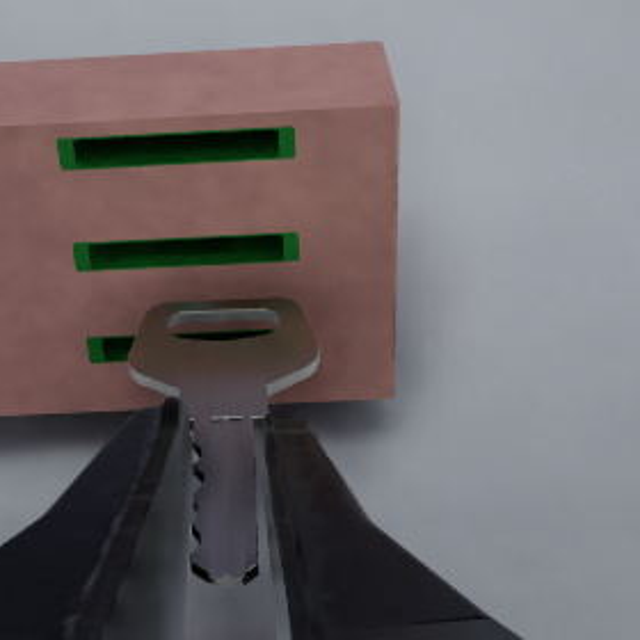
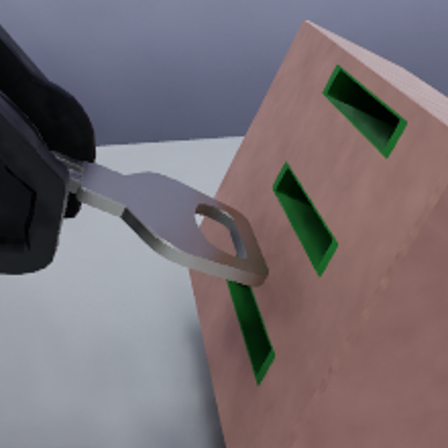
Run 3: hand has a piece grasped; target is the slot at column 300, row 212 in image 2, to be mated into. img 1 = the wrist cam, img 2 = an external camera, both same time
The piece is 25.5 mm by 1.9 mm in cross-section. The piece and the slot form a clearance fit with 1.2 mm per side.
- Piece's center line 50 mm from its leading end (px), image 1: (223, 580)
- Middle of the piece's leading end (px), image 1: (223, 304)
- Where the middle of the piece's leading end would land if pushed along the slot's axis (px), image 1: (223, 284)
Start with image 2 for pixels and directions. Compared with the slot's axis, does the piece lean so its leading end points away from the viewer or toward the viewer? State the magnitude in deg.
0 degrees
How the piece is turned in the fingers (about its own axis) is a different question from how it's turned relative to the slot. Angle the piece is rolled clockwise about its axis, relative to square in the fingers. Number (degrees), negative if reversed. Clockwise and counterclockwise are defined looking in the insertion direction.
0
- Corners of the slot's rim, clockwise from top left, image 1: (87, 244), (282, 234), (283, 259), (91, 269)
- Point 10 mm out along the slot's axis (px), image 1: (183, 292)
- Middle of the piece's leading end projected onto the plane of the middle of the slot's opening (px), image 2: (288, 263)
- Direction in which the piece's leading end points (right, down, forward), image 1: [0.00, -0.50, 0.86]
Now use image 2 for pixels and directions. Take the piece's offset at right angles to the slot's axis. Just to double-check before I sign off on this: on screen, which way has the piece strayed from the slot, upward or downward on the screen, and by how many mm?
Downward, 7.1 mm
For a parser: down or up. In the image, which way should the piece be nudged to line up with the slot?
up
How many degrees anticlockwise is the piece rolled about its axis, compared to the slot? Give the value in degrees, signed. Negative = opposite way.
-1
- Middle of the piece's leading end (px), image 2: (256, 250)
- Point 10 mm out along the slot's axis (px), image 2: (237, 185)
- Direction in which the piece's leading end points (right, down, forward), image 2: [0.89, 0.37, 0.28]
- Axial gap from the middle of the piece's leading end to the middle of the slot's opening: 5.0 mm
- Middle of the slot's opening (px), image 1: (186, 252)
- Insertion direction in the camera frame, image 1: [0.01, -0.51, 0.86]
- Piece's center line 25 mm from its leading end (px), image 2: (82, 179)
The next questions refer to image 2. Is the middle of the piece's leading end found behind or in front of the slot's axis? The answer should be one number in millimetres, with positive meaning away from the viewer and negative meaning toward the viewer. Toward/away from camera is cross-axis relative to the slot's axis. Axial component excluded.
-3.1
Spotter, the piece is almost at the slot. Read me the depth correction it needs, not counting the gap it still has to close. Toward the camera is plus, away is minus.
-3.1 mm
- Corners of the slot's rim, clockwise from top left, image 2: (287, 166), (333, 239), (316, 268), (275, 190)
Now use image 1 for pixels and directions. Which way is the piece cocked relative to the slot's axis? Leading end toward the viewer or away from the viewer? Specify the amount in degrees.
0 degrees
